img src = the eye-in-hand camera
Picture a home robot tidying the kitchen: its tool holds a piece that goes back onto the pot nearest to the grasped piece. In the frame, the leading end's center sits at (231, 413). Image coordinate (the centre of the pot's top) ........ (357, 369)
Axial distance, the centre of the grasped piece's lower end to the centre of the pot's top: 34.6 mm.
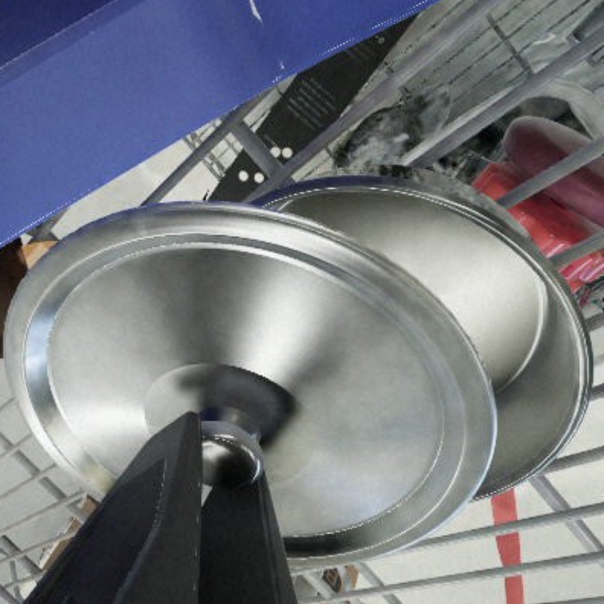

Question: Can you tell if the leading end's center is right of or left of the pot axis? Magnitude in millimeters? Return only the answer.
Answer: 21.3 mm left
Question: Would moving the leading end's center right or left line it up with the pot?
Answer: Right
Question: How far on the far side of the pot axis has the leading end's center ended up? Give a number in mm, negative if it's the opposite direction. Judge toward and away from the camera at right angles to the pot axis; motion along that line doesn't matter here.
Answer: -3.6
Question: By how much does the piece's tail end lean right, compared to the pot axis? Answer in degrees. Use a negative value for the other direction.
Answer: 10.1
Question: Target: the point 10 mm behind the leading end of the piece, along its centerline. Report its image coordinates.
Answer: (220, 450)
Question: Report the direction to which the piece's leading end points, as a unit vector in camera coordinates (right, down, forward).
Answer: [0.24, -0.58, 0.78]
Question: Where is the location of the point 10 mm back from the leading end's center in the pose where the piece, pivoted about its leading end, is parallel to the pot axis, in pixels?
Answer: (212, 447)
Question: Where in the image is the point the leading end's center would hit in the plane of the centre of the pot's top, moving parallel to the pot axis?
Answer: (283, 323)
